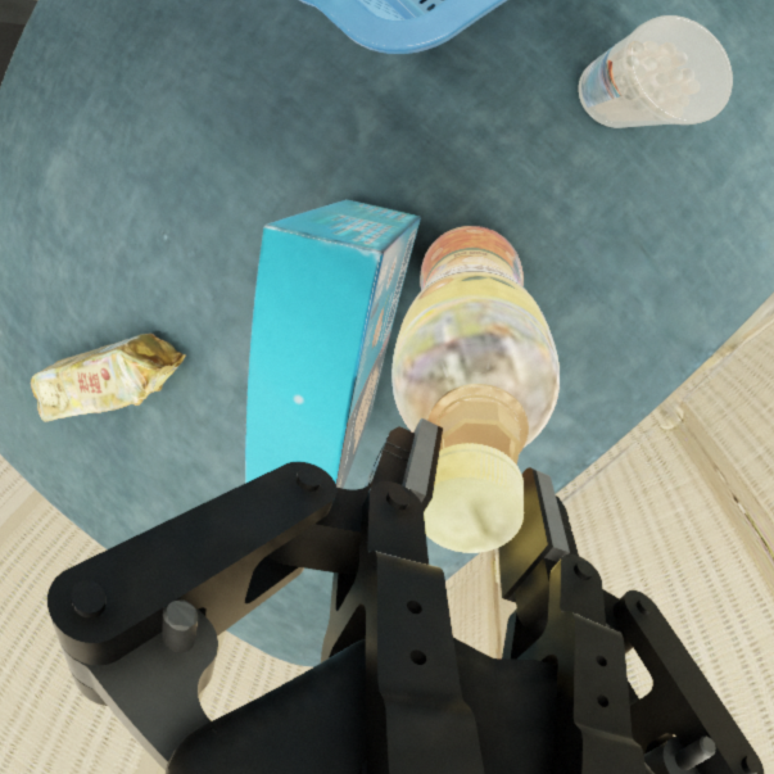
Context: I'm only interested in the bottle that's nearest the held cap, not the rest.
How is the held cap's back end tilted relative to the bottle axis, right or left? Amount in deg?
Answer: left, 3 degrees
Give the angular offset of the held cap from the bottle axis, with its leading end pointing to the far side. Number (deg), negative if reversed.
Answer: -1
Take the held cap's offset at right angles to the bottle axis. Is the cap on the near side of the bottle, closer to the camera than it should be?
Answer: No
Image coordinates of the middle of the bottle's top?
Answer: [478, 453]
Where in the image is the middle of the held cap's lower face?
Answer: [471, 485]
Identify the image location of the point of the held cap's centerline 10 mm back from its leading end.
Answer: [469, 508]
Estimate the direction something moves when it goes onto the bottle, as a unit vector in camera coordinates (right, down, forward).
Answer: [0.04, -0.45, 0.89]
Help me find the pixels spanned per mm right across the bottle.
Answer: 3.5
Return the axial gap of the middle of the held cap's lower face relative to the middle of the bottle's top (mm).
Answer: 3.2 mm
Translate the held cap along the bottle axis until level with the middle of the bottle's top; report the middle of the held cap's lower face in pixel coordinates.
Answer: [471, 478]
